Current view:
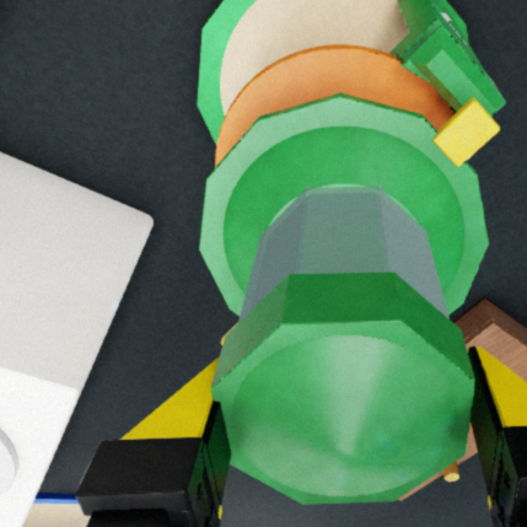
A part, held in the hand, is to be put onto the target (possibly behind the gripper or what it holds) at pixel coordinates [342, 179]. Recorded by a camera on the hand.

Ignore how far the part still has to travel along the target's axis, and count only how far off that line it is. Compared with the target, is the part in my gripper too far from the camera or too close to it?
It's too far from the camera.
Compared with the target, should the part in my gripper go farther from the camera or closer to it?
It should go closer to the camera.
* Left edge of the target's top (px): (217, 185)
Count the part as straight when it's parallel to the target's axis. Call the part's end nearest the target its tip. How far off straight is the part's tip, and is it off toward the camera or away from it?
7°, away from the camera
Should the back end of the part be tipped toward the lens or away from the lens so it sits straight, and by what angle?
Away from the lens, 7°
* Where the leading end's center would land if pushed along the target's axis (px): (342, 182)
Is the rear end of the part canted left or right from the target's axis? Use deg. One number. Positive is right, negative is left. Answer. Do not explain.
-1
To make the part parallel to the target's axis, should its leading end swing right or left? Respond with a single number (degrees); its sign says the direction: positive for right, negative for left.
-1
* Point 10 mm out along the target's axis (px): (343, 190)
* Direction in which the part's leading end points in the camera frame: [-0.04, -0.57, 0.82]
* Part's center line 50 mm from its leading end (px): (345, 315)
